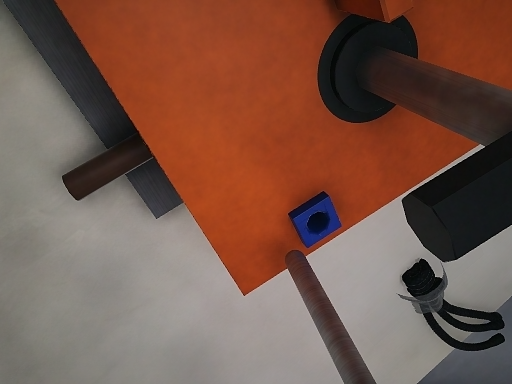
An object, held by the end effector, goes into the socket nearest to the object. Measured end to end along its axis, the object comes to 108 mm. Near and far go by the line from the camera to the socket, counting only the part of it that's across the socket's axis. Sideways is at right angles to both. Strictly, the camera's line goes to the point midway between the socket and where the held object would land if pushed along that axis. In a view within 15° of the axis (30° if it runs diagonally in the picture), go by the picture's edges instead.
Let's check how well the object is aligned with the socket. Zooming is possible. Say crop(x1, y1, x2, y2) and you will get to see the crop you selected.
crop(200, 180, 350, 330)
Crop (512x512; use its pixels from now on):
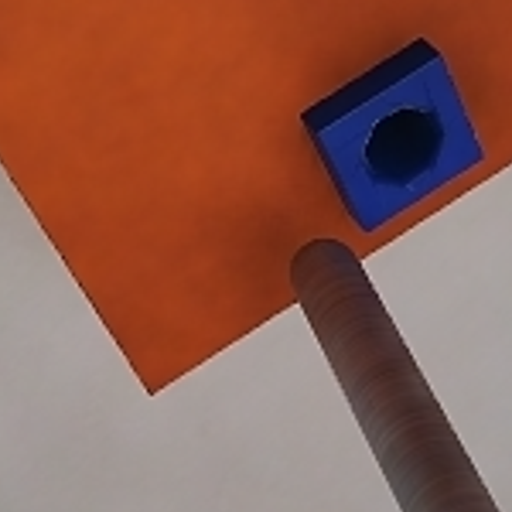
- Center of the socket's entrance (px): (403, 146)
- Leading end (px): (314, 253)
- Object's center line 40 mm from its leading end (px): (444, 500)
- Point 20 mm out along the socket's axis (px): (492, 237)
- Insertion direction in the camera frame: [-0.37, -0.43, 0.83]
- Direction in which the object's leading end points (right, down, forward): [-0.24, -0.47, 0.85]
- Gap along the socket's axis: 6 mm
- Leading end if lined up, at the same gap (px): (426, 170)
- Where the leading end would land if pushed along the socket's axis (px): (293, 228)

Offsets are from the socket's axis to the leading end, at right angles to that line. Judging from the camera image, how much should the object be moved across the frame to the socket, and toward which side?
16 mm toward the right

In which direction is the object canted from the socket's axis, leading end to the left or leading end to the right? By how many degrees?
Right, 7°

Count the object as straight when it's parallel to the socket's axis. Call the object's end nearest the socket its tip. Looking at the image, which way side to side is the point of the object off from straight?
Right
